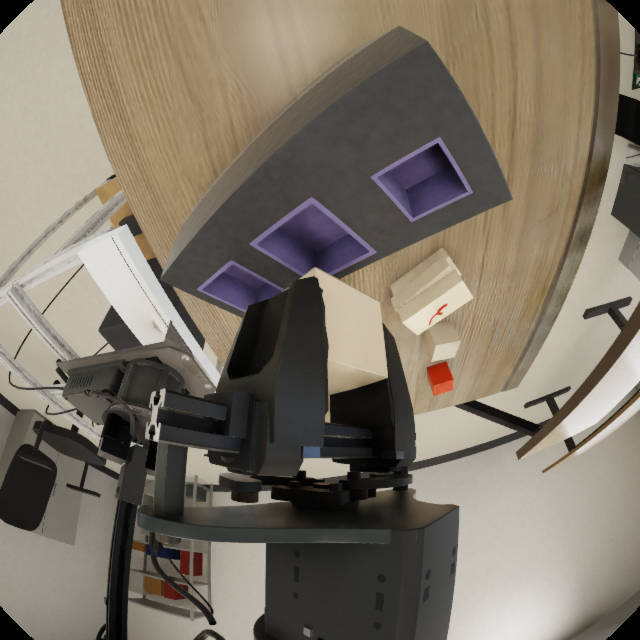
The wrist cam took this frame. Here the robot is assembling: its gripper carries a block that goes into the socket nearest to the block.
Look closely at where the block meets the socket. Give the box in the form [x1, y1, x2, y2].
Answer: [200, 130, 470, 400]
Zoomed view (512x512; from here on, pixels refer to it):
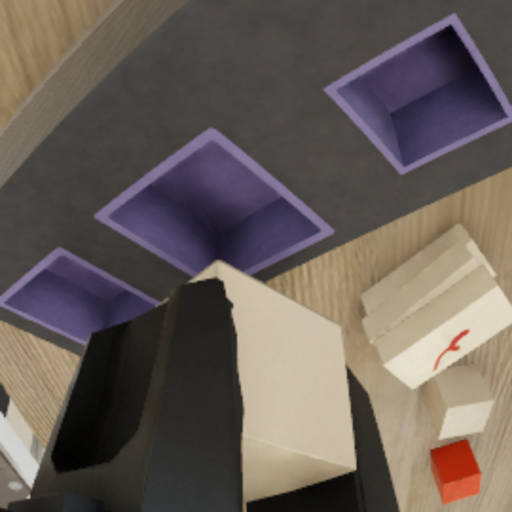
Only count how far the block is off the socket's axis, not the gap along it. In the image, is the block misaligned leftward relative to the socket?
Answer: No
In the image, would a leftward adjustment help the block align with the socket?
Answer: Yes
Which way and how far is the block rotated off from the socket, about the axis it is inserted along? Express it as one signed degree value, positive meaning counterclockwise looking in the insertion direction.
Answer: +6°
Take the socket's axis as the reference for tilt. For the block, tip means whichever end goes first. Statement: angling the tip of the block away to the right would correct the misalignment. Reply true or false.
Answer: true
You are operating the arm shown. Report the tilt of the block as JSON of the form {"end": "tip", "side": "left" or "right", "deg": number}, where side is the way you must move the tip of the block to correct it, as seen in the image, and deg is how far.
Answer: {"end": "tip", "side": "right", "deg": 3}
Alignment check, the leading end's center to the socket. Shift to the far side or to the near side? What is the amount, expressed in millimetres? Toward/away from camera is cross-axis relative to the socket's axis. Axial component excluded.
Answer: Far side, 0.4 mm
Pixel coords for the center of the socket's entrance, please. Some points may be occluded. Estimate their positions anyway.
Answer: (214, 222)
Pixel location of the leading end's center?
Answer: (231, 325)
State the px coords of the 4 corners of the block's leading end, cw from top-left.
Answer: (122, 329), (216, 254), (341, 322), (242, 376)
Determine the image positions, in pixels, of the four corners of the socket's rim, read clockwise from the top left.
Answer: (106, 217), (211, 138), (322, 230), (217, 285)
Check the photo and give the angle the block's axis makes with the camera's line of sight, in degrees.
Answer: 57 deg
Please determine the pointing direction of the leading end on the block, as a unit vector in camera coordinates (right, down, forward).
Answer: [-0.01, -0.87, 0.49]
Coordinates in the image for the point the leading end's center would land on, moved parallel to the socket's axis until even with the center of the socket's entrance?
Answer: (236, 222)
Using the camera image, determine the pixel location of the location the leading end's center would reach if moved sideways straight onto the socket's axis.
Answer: (206, 325)
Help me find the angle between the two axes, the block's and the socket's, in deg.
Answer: 3 deg
